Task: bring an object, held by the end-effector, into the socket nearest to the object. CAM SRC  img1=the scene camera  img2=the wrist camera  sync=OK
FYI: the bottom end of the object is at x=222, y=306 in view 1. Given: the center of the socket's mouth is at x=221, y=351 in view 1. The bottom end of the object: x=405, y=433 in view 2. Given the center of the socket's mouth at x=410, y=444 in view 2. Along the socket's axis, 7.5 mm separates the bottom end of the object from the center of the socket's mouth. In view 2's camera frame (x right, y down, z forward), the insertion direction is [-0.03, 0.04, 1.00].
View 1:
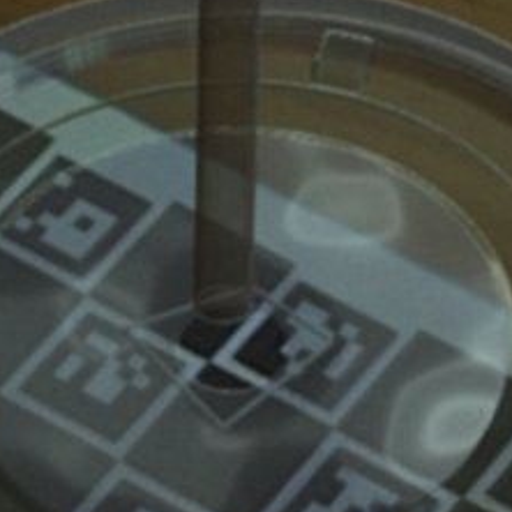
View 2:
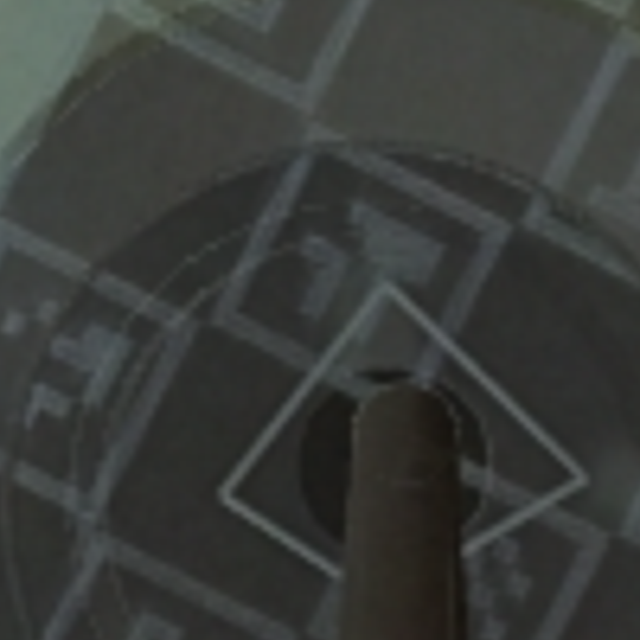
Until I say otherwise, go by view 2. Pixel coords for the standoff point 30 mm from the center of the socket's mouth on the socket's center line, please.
x=408, y=431
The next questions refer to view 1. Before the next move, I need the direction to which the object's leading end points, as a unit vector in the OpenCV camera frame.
[-0.03, 0.81, 0.59]
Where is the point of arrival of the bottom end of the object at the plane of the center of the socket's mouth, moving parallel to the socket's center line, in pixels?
x=223, y=354
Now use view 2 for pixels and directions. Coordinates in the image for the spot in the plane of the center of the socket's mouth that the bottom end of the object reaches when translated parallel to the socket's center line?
x=406, y=437
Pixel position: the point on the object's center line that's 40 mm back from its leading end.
x=403, y=588
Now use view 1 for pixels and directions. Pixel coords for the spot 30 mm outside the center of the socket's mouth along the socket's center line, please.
x=218, y=151
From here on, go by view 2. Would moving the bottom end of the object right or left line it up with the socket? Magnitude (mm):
right, 0.3 mm
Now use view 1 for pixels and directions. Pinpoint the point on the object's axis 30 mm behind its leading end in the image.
x=228, y=59
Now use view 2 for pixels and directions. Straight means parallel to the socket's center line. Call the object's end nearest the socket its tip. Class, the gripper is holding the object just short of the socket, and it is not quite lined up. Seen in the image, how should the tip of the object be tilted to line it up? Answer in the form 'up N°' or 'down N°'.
down 11.9°
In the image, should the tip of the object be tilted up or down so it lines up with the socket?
down
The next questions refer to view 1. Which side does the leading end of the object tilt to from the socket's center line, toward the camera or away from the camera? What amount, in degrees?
toward, 11.8°
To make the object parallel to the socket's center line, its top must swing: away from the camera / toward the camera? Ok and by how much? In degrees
toward, 11.8°
